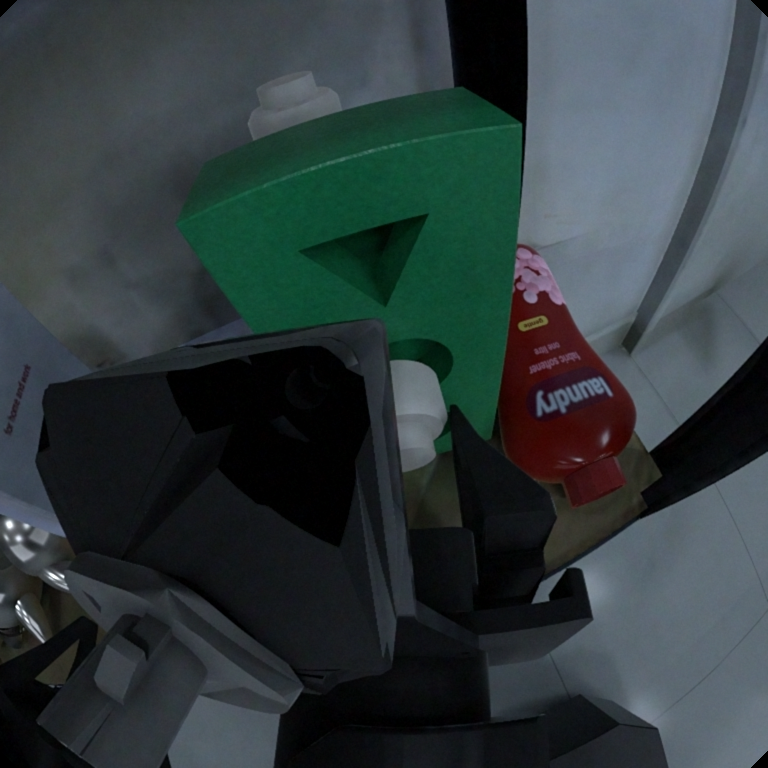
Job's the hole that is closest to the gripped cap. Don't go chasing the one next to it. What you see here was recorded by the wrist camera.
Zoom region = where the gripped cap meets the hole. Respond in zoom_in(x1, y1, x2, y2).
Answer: zoom_in(260, 310, 470, 520)
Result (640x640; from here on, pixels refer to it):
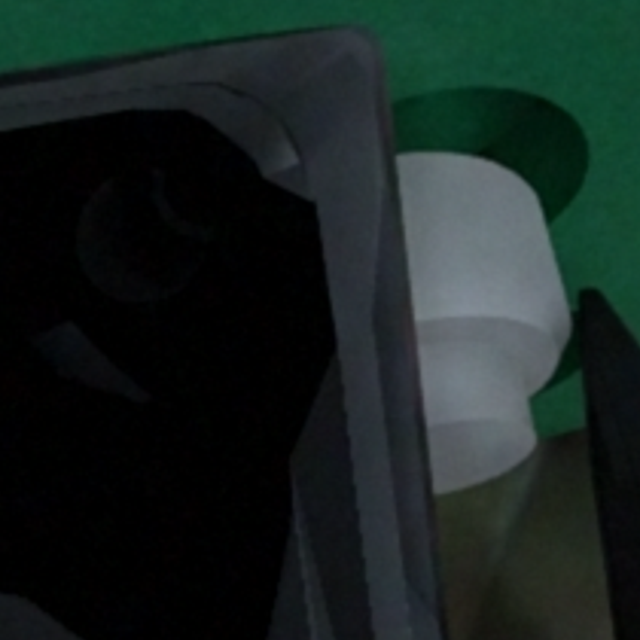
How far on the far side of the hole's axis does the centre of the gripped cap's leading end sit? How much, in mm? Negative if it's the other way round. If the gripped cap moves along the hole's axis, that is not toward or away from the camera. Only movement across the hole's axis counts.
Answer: +1.5
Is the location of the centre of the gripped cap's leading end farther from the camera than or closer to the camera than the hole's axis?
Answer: farther
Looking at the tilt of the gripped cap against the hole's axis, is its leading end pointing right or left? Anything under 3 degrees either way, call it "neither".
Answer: neither
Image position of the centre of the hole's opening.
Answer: x=441, y=191
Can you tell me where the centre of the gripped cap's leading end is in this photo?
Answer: x=392, y=249
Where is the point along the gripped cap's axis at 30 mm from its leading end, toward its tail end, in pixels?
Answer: x=434, y=439
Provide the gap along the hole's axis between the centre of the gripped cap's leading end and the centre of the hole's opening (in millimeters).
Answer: 6.7 mm
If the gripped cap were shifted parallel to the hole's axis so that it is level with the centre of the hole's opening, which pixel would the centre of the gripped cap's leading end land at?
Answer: x=383, y=212
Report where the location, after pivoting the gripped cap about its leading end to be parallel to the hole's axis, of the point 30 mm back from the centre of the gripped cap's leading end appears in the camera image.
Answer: x=436, y=438
